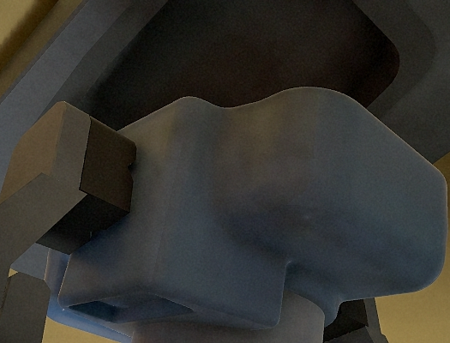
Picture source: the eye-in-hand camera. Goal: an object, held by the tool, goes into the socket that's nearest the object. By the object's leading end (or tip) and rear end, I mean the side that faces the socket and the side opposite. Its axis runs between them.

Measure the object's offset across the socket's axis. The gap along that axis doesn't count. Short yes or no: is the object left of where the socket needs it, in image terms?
No

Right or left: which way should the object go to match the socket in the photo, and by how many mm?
Left, 0.8 mm

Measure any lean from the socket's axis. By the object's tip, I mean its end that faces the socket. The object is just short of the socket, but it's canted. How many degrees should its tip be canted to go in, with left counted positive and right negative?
+16°

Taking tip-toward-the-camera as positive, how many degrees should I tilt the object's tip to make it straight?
-21 degrees

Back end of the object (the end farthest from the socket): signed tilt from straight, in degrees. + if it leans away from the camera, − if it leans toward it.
21°
